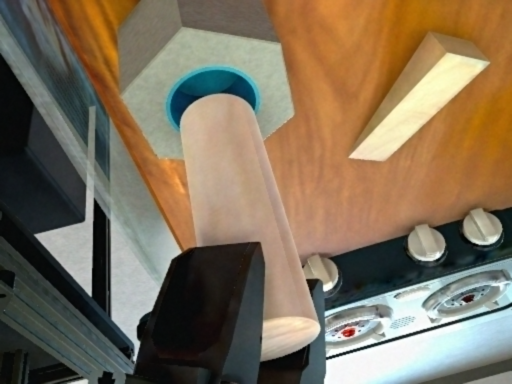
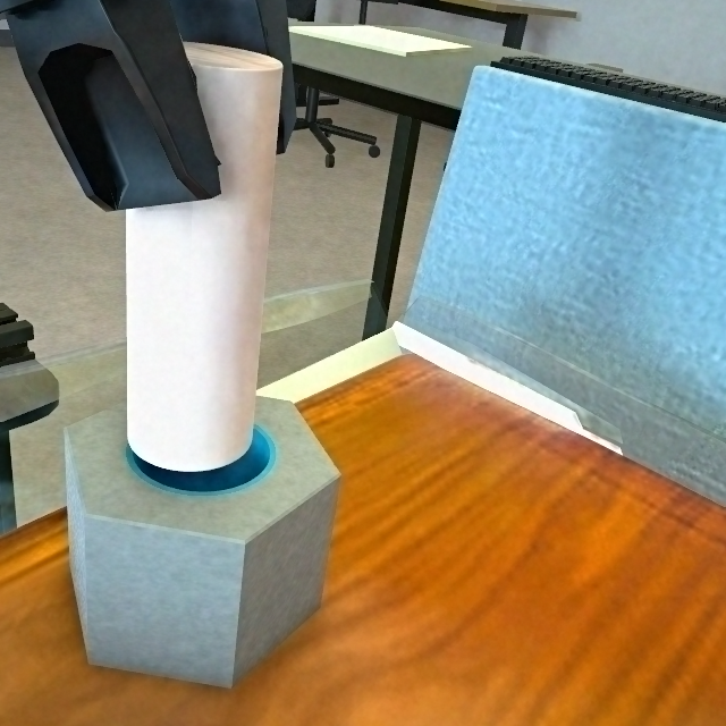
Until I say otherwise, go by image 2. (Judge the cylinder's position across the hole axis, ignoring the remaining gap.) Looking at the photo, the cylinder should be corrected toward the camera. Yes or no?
No

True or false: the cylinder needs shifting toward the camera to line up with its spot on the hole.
False

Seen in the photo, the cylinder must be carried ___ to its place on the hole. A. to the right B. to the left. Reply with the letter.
A

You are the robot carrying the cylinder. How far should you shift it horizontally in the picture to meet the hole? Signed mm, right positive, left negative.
+3.0 mm

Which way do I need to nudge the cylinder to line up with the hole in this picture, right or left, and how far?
Right, 3.0 mm
